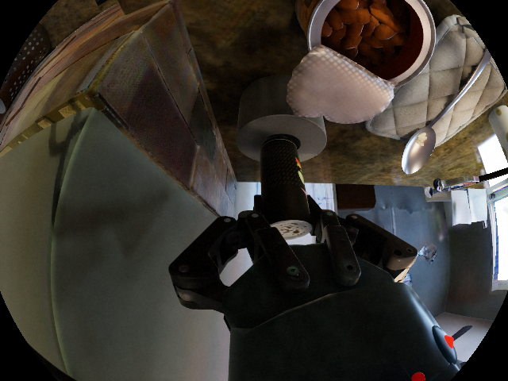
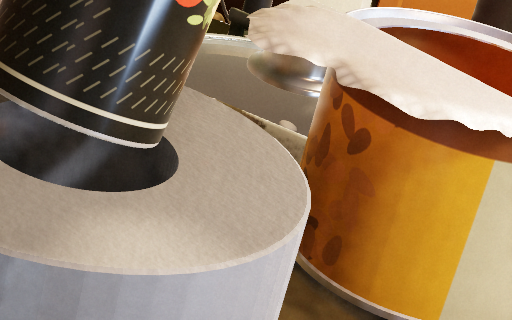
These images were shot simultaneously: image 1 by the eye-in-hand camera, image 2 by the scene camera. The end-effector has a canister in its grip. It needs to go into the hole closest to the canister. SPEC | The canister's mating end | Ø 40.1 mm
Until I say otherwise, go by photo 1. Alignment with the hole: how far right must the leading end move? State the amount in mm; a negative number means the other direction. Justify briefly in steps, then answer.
Leading end at (278,150), hole at (281,144)
Gap along the axis ≈ 6.6 mm
Pushed straight in, it lands at (278,145)
Its miss has a component of 3.5 px left
Scale that way ≈ 0.93 px/mm
Offset = 3.5 / 0.93 = 3.8 mm
=> 3.8
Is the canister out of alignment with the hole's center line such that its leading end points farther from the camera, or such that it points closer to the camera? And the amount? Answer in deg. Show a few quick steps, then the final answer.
If it were straight, the canister would be seen about 60° from end-on
It's seen about 44° from end-on
Its back end leans 60 - 44 = 16° closer to the camera, so its leading end points farther from the camera
=> 16 degrees farther
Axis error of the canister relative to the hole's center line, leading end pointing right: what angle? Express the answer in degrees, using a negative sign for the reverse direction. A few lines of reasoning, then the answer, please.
Leading end at (278,150)
50 mm back along its center line: (283,188)
If it were straight, that would be at (278,195)
The difference has a component of 4.9 px right
At about 1.07 px/mm, that's 4.9 / 1.07 = 4.6 mm
Its back end leans asin(4.6 / 50) = 5° that way, so its leading end points left
=> -5
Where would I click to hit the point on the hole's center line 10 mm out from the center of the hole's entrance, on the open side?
(281,152)
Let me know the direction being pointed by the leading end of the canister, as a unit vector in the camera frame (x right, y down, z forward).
[-0.02, -0.82, 0.57]
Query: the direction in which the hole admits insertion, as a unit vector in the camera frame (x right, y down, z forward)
[0.04, -0.95, 0.31]
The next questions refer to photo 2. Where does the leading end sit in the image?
(68,106)
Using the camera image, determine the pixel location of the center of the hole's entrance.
(79,141)
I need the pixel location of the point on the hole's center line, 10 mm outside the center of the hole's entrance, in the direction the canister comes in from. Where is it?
(88,97)
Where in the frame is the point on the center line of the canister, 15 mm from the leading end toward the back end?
(96,38)
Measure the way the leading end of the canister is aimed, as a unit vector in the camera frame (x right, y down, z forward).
[-0.41, 0.90, 0.17]
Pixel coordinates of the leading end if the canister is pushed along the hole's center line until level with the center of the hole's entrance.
(62,135)
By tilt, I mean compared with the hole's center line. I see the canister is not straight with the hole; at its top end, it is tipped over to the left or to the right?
It is tipped to the right.
